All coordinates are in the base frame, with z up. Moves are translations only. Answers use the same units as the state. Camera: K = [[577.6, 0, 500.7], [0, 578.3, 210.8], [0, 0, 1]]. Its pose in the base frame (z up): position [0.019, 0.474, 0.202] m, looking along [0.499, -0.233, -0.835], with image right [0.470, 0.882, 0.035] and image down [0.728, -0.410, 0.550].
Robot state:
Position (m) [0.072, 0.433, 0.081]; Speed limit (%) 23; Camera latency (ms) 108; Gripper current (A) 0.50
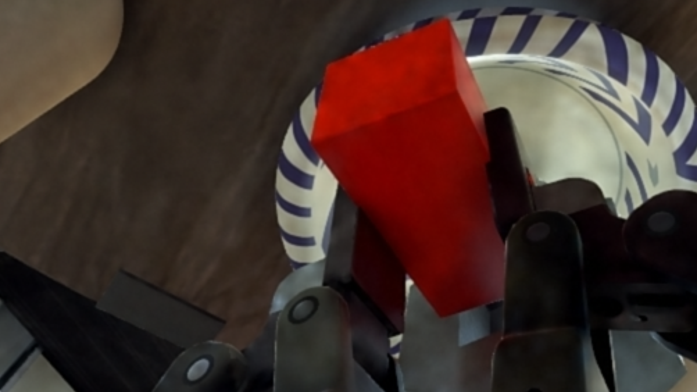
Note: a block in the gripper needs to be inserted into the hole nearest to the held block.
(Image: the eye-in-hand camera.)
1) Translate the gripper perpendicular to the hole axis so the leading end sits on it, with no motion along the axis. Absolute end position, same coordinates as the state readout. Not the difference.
[0.072, 0.434, 0.083]

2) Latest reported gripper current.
0.50 A
